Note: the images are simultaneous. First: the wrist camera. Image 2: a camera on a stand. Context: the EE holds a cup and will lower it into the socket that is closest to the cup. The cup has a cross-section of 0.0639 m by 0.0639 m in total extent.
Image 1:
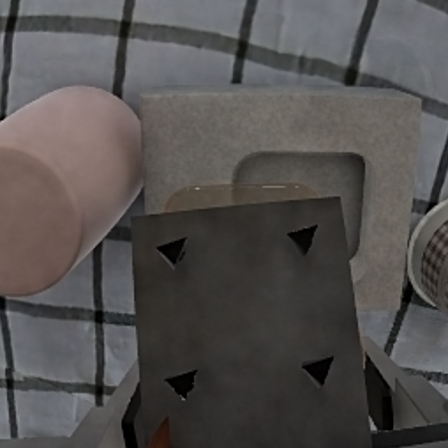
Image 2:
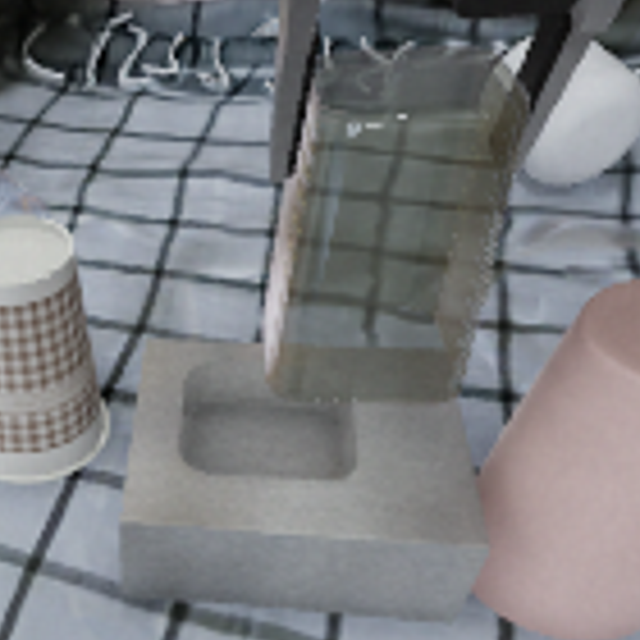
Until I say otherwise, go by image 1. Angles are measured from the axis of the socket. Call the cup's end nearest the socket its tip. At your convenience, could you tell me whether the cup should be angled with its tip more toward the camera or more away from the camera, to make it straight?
Away

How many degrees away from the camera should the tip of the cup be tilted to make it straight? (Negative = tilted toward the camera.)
5°

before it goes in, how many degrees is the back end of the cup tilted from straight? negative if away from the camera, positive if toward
-5°

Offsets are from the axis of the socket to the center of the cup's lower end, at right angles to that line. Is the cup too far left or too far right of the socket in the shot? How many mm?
Left, 28.1 mm
